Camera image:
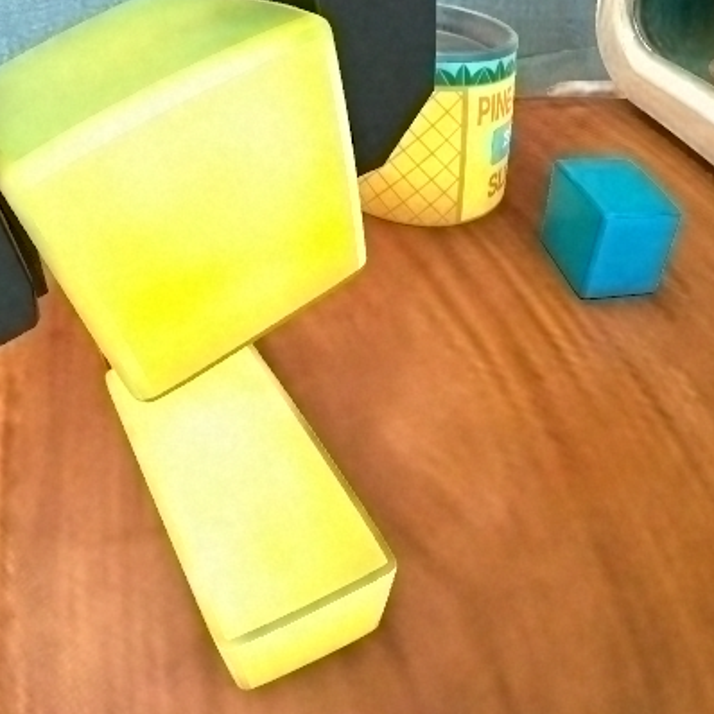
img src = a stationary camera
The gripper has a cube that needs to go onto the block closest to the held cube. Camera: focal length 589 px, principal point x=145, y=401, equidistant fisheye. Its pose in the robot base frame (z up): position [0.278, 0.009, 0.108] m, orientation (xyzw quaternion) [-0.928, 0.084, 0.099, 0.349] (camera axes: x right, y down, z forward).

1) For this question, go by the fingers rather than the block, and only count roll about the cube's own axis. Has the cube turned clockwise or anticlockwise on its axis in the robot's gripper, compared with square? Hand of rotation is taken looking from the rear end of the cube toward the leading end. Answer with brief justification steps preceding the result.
Across its leading end, its midline runs from x=92, y=335 to x=297, y=212
Square in the fingers, that would run from x=88, y=327 to x=304, y=218
So it's rolled about 7° anticlockwise
Answer: anticlockwise

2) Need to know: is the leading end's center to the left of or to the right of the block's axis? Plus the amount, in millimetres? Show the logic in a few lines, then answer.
Leading end at x=198, y=270, block at x=229, y=452
Gap along the axis ≈ 36.5 mm
Pushed straight on, it lands at x=238, y=447
Its miss has a component of 9.2 px to the right
Scale that way ≈ 6.11 px/mm
Offset = 9.2 / 6.11 = 1.5 mm
Answer: right, 1.5 mm

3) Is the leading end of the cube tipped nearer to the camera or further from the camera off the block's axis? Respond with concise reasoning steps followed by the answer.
Leading end at x=198, y=270
20 mm back along its center line: x=139, y=128
If it were straight, that would be at x=159, y=117
The difference has a component of 4.1 px nearer to the camera
At about 3.63 px/mm, that's 4.1 / 3.63 = 1.1 mm
Its rear end leans asin(1.1 / 20) = 3° that way, so its leading end points further from the camera
Answer: further

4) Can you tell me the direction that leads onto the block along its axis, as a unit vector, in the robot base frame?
[0.00, 0.00, -1.00]

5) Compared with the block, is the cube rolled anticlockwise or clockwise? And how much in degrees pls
anticlockwise, 6°

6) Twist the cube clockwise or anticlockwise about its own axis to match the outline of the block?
clockwise

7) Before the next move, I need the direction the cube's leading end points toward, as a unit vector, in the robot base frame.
[0.11, 0.06, -0.99]

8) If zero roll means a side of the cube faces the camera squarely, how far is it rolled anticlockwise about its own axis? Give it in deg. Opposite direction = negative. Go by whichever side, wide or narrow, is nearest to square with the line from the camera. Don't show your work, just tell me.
16

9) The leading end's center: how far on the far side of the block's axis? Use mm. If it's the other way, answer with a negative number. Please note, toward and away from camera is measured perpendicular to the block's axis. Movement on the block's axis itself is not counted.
0.6

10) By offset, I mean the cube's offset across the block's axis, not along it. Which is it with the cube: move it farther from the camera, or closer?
Move it closer to the camera, 0.6 mm.

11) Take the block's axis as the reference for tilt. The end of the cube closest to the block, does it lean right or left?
It leans right.

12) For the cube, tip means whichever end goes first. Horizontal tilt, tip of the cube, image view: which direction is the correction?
Left
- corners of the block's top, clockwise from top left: x=99, y=369, x=232, y=313, x=405, y=566, x=219, y=656
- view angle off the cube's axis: 50°
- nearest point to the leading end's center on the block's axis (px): x=186, y=276
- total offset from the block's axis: 1.6 mm
